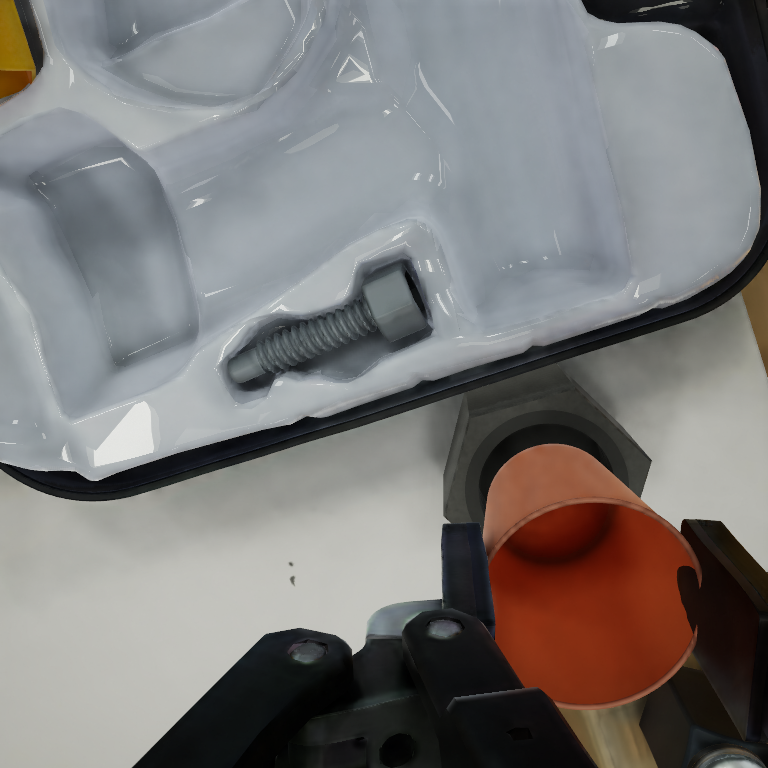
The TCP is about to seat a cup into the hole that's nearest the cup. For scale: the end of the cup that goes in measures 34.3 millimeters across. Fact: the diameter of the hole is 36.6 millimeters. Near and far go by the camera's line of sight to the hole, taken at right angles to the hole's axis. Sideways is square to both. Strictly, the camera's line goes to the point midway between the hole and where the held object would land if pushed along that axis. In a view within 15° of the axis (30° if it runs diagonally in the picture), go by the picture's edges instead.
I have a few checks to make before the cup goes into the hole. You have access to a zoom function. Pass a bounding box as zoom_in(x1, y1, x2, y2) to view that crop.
zoom_in(370, 260, 740, 630)
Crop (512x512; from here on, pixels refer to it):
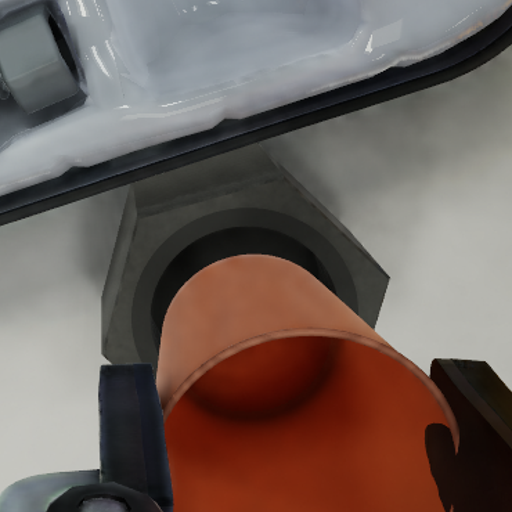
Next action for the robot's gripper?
Swing the cup's back end 2 degrees towards the camera, pivoting on its leading end. Move the cup 6.9 mm away from the camera. Then guide it straight in.
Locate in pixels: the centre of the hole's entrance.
(244, 317)
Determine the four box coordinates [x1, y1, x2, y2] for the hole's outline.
[150, 226, 339, 406]
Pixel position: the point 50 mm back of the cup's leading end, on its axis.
(304, 473)
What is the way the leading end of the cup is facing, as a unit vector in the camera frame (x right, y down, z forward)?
[0.04, -0.22, 0.97]
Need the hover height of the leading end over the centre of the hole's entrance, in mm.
31.2 mm
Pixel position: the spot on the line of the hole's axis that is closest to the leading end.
(265, 372)
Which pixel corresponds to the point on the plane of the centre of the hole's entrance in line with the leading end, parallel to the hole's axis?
(230, 286)
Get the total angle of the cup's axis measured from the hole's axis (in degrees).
2 degrees
